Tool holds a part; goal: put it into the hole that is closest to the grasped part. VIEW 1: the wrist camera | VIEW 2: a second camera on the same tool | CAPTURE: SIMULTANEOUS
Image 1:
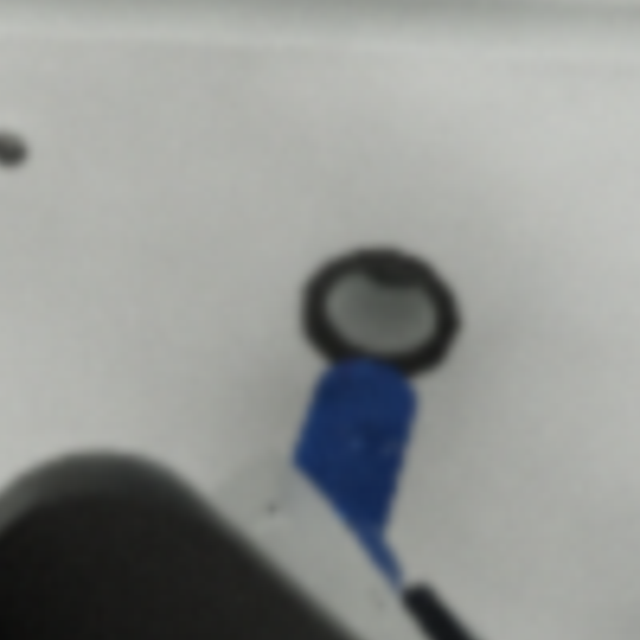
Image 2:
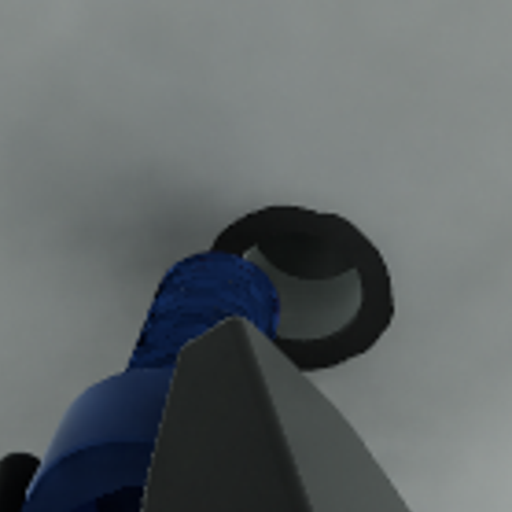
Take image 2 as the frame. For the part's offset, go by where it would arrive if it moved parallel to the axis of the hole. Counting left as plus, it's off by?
4.8 mm
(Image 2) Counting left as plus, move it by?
-4.8 mm
